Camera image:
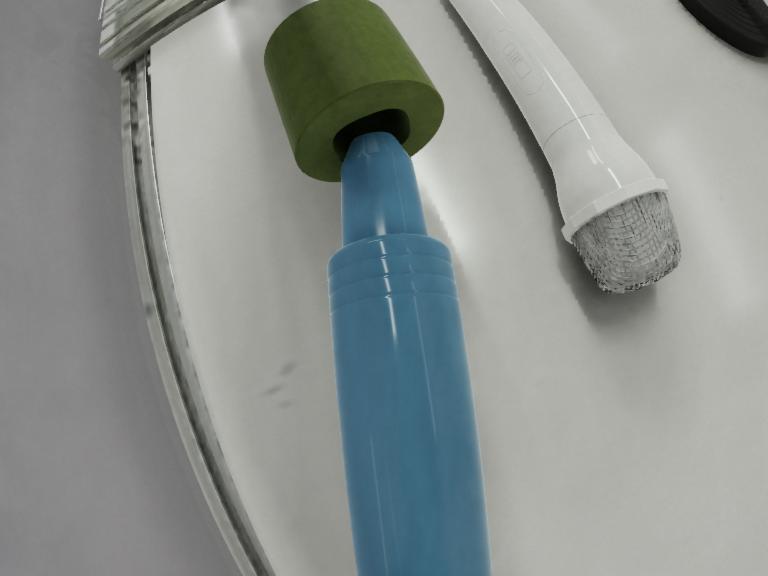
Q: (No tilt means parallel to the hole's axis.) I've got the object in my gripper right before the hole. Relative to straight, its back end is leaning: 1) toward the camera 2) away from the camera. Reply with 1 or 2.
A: 1
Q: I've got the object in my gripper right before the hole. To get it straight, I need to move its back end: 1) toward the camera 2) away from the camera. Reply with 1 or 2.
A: 2
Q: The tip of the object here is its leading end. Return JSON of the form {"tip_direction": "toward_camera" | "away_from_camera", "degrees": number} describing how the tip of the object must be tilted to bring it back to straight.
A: {"tip_direction": "toward_camera", "degrees": 7}
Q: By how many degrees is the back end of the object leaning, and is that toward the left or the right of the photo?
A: 14°, toward the left.
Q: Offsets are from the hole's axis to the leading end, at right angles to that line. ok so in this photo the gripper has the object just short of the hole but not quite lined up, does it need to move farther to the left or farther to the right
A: farther to the right
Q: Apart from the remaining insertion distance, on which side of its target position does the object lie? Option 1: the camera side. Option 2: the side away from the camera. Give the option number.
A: 2
